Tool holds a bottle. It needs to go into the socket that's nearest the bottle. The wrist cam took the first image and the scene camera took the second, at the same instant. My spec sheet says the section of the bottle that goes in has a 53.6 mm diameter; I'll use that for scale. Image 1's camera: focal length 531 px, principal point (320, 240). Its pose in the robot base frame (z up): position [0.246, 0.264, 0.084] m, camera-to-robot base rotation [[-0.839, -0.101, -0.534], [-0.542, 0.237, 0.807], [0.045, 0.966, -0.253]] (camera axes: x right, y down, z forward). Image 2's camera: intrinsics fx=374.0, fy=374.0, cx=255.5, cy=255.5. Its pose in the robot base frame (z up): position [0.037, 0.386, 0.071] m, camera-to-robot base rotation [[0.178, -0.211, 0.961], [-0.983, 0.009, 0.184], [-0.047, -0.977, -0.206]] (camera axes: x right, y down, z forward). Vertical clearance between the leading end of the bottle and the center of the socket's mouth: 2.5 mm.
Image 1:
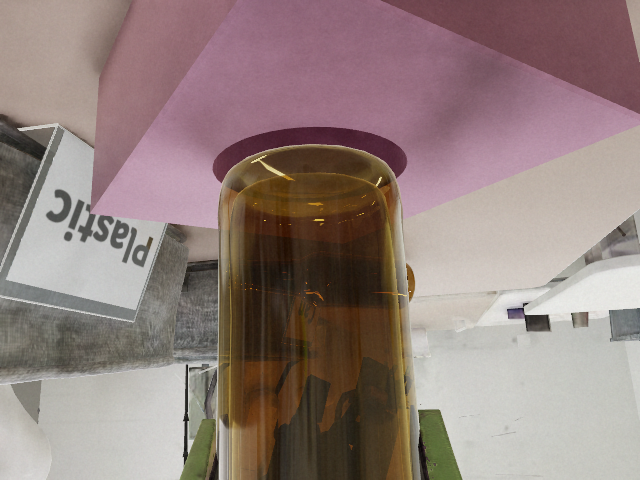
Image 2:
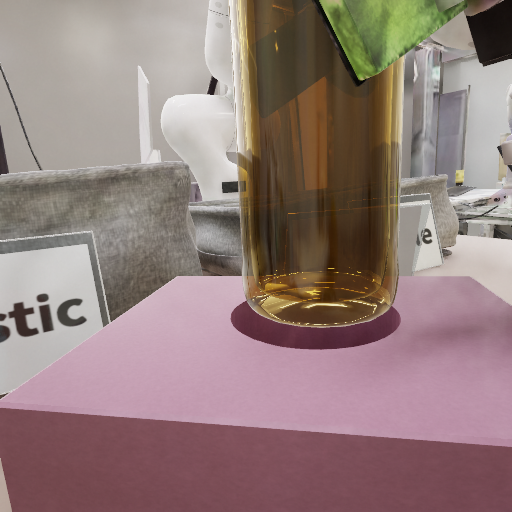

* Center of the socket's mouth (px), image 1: (310, 171)
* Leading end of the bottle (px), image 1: (308, 175)
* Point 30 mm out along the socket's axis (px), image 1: (314, 267)
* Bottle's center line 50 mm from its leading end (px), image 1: (315, 345)
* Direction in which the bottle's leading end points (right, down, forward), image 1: [-0.04, -0.96, 0.26]
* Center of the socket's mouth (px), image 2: (312, 312)
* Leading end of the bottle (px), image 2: (317, 304)
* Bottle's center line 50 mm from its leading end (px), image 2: (316, 160)
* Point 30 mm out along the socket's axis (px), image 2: (311, 228)
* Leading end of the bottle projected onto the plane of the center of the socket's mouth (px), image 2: (318, 310)
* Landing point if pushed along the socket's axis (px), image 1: (308, 168)
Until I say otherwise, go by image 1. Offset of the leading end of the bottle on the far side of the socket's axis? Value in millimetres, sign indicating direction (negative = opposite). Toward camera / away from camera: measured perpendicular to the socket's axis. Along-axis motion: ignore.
-2
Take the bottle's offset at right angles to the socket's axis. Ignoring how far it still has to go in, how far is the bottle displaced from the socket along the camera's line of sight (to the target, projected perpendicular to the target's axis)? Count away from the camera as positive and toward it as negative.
-2 mm
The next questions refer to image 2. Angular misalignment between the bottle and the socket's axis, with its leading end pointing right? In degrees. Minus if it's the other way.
0
